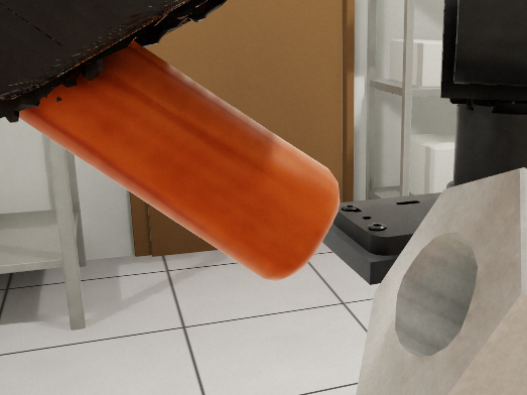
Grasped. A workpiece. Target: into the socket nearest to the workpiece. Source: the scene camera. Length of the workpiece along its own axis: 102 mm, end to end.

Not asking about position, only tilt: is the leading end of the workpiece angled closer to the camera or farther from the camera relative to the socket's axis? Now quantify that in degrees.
1° closer

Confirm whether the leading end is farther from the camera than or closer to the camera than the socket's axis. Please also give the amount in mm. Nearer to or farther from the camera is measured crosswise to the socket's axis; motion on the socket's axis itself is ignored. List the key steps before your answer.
Leading end at (315, 235), socket at (433, 292)
Gap along the axis ≈ 23.3 mm
Pushed straight in, it lands at (432, 296)
Its miss has a component of 0.8 px closer to the camera
Scale that way ≈ 2.48 px/mm
Offset = 0.8 / 2.48 = 0.3 mm
So: 0.3 mm closer

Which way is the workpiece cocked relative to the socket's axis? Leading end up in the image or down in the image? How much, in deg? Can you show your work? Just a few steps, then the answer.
Leading end at (315, 235)
30 mm back along its center line: (144, 123)
If it were straight, that would be at (132, 141)
The difference has a component of 22.2 px up in the image
At about 7.0 px/mm, that's 22.2 / 7.0 = 3.2 mm
Its rear end leans asin(3.2 / 30) = 6° that way, so its leading end points down in the image
So: 6° down

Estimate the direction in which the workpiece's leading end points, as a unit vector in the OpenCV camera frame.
[0.76, 0.55, 0.34]

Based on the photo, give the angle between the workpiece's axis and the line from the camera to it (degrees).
77

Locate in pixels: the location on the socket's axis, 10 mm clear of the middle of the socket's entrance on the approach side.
(385, 267)

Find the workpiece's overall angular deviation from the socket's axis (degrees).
6
